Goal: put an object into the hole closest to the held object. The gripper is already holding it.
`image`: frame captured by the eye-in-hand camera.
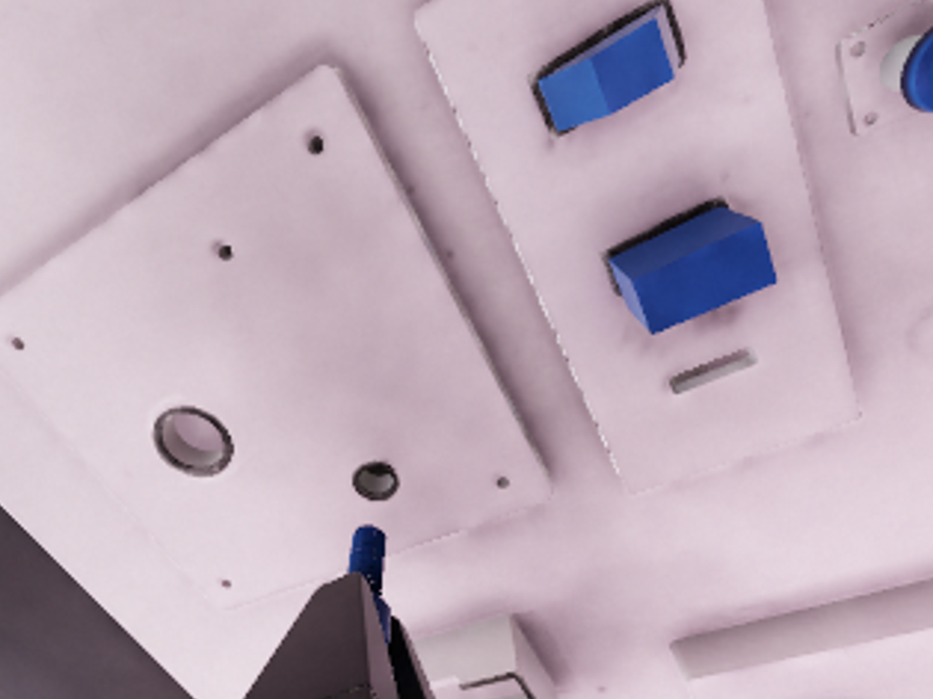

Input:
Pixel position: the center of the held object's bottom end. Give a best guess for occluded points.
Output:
(369, 535)
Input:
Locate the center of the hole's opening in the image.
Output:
(375, 481)
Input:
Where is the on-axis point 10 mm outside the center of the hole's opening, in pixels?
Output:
(372, 505)
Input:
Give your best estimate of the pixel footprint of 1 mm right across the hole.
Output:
3.8
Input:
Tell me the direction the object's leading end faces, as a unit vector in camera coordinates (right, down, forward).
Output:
[0.12, -0.58, 0.81]
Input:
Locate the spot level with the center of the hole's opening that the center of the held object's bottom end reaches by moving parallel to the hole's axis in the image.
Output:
(375, 493)
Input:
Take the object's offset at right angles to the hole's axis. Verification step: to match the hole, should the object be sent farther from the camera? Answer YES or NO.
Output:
NO
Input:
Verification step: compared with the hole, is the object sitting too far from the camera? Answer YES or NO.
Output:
YES
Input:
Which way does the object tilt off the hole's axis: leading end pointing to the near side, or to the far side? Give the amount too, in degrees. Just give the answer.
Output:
Near side, 7°
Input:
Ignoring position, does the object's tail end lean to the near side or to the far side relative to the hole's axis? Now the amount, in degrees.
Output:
Far side, 7°
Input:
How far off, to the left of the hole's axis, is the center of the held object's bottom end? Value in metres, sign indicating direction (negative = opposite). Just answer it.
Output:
-0.0005
